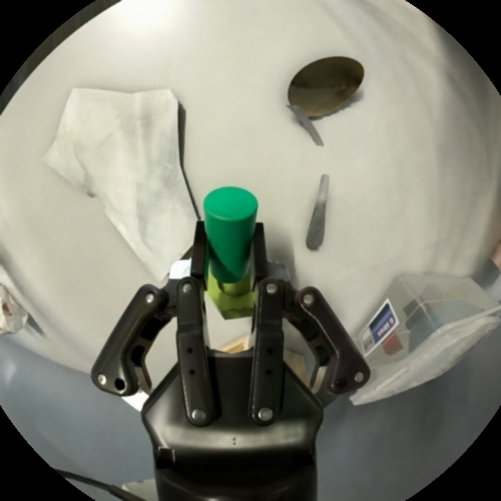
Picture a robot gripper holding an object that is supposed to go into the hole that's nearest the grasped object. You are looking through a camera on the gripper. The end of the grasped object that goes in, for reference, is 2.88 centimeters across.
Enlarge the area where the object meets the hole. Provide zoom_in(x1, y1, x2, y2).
zoom_in(170, 170, 320, 320)
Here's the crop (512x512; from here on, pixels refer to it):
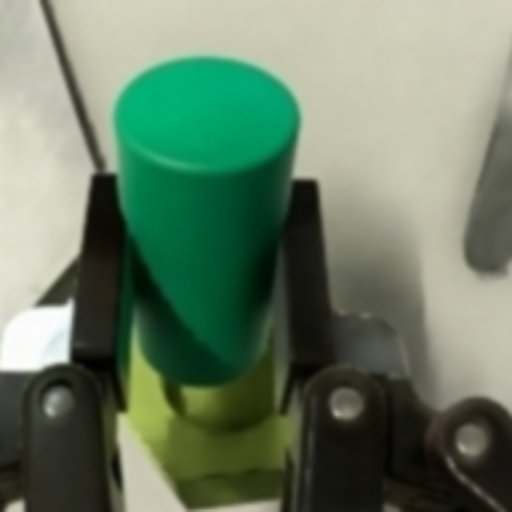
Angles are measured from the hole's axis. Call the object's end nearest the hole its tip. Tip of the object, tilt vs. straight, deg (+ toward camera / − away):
4°
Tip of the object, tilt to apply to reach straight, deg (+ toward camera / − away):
-4°
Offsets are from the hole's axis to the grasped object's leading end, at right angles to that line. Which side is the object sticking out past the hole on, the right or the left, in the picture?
left
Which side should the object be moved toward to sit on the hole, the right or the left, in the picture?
right
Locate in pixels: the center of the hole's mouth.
[225, 369]
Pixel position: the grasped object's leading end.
[201, 332]
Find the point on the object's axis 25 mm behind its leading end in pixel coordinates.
[202, 259]
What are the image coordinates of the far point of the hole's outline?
[215, 312]
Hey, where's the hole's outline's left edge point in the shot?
[159, 380]
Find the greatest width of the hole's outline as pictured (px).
134
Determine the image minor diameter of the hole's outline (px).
120
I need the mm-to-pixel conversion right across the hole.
4.1
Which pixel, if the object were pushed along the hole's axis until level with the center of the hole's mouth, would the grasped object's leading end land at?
[209, 376]
